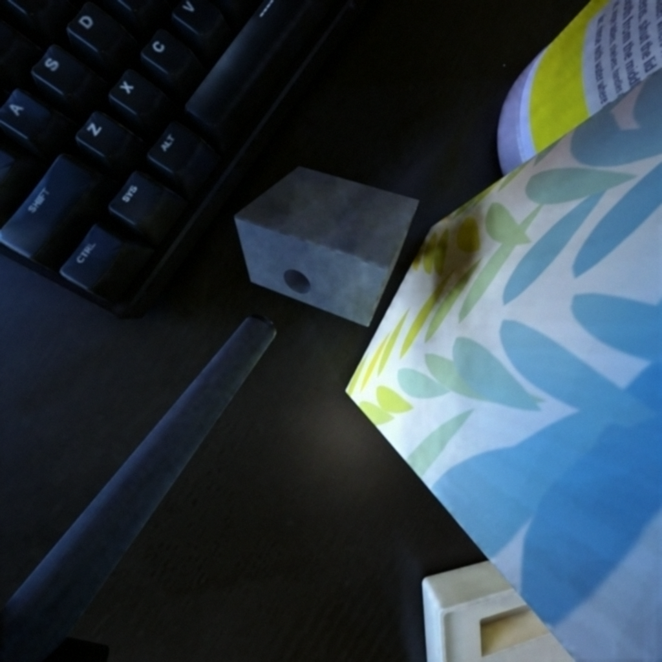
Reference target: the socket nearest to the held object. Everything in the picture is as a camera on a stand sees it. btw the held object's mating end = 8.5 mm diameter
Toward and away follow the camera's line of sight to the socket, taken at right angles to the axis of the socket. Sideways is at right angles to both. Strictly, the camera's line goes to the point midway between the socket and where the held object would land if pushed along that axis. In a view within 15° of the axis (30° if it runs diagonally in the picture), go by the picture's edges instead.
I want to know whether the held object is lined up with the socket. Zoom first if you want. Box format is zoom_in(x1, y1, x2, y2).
zoom_in(140, 210, 360, 430)
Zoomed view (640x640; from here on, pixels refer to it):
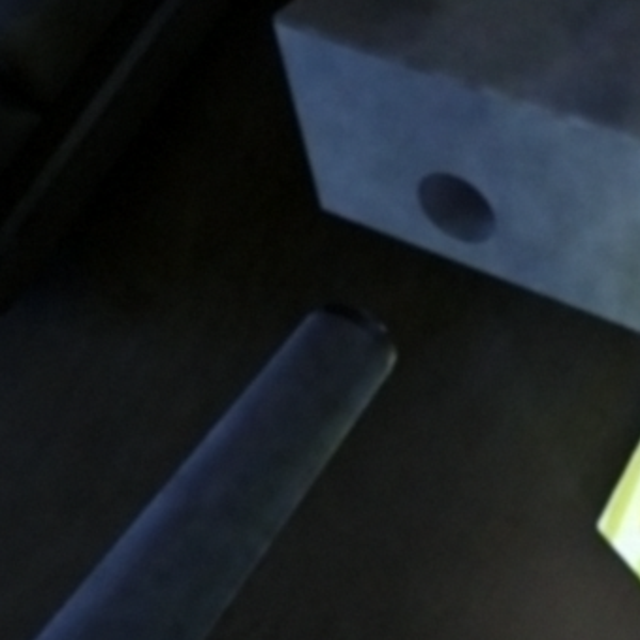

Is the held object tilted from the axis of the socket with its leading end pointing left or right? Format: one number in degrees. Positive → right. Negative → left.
0

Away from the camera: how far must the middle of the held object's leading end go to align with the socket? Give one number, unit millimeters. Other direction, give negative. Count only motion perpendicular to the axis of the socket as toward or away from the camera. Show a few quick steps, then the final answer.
Leading end at (368, 319), socket at (456, 209)
Gap along the axis ≈ 20.8 mm
Pushed straight in, it lands at (472, 184)
Its miss has a component of 29.4 px closer to the camera
Scale that way ≈ 5.75 px/mm
Offset = 29.4 / 5.75 = 5.1 mm
Answer: 5.1

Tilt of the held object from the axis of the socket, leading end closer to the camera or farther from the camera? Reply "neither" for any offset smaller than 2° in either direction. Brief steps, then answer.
If it were straight, the held object would be seen about 62° from end-on
It's seen about 58° from end-on
Its tail end leans 62 - 58 = 4° closer to the camera, so its leading end points farther from the camera
Answer: Farther
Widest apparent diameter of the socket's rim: 90 px
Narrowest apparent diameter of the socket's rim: 55 px
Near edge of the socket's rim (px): (474, 186)
